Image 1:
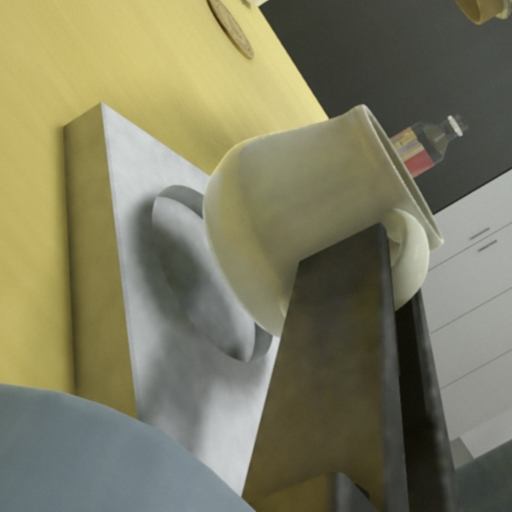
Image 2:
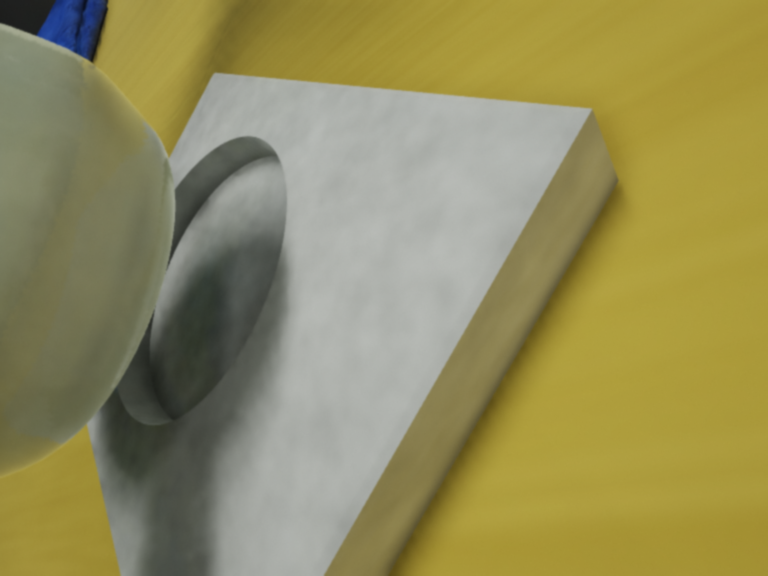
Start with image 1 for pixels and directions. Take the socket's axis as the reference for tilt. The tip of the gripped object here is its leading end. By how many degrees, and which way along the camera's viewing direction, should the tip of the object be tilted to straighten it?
2° toward the camera

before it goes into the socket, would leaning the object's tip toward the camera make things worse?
no

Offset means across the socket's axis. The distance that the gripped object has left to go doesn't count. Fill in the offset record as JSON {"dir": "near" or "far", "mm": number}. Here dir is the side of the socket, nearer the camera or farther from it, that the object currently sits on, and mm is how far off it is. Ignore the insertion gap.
{"dir": "near", "mm": 12.2}

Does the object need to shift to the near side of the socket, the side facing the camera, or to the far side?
far

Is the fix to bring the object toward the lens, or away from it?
Away from the lens, 12.2 mm.

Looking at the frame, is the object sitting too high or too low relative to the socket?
Too low

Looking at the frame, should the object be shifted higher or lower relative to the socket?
Higher

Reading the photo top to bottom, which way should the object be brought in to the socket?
Toward the top
